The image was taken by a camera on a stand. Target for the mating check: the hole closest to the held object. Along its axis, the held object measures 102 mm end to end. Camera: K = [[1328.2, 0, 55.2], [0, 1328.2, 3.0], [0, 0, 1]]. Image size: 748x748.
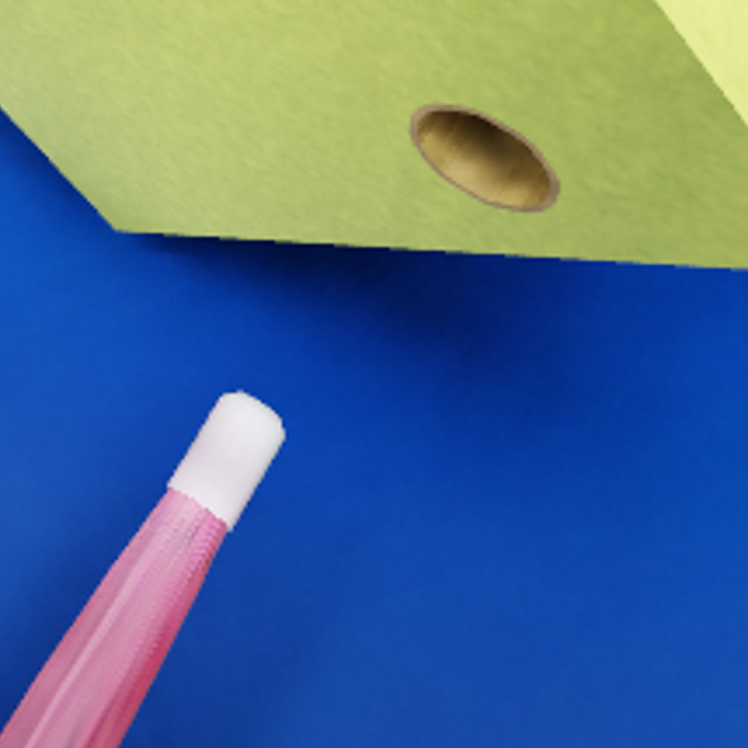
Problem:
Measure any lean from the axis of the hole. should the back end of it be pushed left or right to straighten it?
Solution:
left
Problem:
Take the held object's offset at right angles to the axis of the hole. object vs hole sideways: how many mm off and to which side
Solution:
4 mm, left
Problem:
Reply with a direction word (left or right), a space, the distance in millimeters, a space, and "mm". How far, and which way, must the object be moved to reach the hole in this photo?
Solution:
right 4 mm
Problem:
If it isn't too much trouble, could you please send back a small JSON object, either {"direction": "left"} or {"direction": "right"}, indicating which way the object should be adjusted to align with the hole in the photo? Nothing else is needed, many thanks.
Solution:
{"direction": "right"}
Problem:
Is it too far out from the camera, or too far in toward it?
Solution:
Too far out from the camera, 4 mm.
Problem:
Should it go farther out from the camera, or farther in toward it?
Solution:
Farther in toward the camera, 4 mm.
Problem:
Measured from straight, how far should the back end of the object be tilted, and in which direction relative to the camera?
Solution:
6°, toward the camera
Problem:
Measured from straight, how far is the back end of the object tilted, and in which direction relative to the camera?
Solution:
6°, away from the camera
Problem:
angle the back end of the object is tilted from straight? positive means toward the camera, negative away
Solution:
-6°
